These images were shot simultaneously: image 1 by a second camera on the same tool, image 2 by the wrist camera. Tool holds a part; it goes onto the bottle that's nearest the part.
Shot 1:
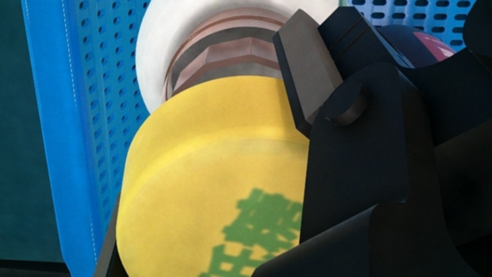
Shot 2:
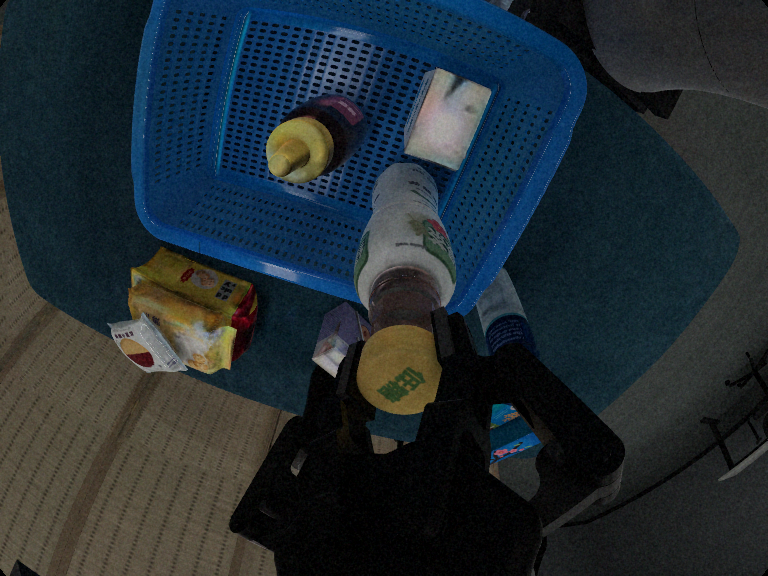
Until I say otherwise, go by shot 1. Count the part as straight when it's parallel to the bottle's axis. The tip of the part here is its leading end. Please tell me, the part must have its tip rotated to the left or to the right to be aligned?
To the right.

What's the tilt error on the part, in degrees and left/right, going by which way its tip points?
6° left

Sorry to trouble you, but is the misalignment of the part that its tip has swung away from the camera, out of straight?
No
